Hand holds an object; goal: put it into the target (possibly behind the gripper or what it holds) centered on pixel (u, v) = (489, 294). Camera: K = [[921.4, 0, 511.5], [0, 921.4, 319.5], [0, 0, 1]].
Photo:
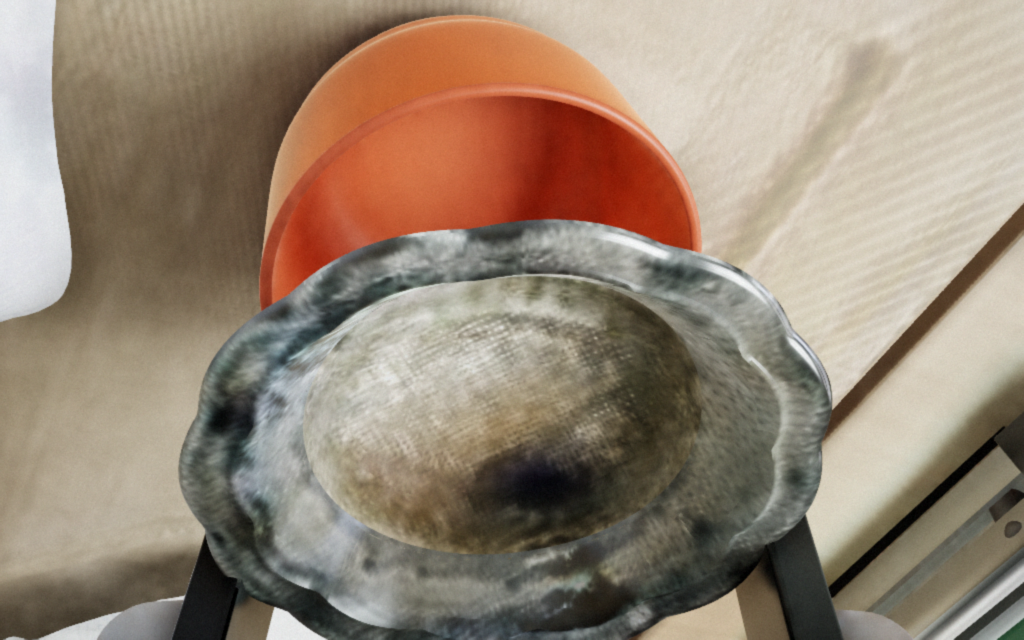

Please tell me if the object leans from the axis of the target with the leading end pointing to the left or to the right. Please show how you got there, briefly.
Leading end at (497, 357)
20 mm back along its center line: (506, 445)
If it were straight, that would be at (521, 443)
The difference has a component of 15.4 px to the left
At about 6.74 px/mm, that's 15.4 / 6.74 = 2.3 mm
Its rear end leans asin(2.3 / 20) = 7° that way, so its leading end points to the right
Final answer: right
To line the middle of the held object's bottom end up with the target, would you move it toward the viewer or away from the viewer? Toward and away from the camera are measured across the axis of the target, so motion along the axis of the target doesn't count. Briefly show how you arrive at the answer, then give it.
Leading end at (497, 357), target at (489, 294)
Gap along the axis ≈ 8.4 mm
Pushed straight in, it lands at (488, 325)
Its miss has a component of 29.7 px away from the viewer
Scale that way ≈ 4.58 px/mm
Offset = 29.7 / 4.58 = 6.5 mm
Final answer: toward
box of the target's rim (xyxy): [273, 98, 691, 444]
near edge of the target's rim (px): (437, 105)
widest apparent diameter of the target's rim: 425 px
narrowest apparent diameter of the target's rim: 339 px
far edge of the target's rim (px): (528, 435)
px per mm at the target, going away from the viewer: 4.7
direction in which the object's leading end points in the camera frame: [-0.08, -0.63, 0.77]
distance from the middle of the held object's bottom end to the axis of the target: 6.7 mm
